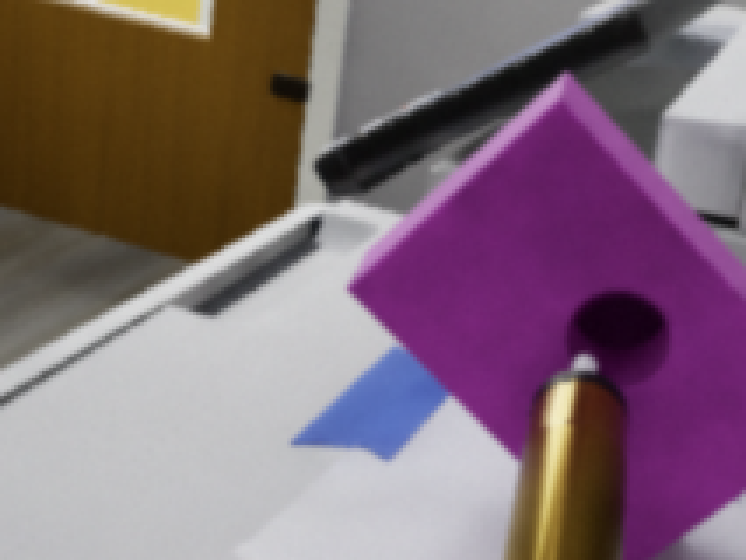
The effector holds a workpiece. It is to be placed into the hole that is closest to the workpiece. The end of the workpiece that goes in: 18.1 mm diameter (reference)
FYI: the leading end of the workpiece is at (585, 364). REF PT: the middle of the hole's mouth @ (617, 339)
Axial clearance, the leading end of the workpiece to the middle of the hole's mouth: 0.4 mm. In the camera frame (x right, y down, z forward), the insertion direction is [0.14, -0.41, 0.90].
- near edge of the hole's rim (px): (622, 291)
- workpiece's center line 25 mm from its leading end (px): (578, 423)
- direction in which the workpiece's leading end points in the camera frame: [0.15, -0.45, 0.88]
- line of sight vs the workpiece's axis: 26.9 degrees
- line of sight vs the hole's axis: 22.9 degrees
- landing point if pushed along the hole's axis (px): (585, 364)

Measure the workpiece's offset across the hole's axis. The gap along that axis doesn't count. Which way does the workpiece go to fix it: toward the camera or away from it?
Toward the camera, 6 mm.

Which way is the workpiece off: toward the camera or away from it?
Away from the camera, 6 mm.

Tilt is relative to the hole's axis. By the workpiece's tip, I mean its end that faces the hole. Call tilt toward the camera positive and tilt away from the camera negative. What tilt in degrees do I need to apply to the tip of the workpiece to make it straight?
-2.9°

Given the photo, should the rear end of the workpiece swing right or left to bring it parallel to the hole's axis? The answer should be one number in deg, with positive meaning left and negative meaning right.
-0.2
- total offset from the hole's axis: 9 mm
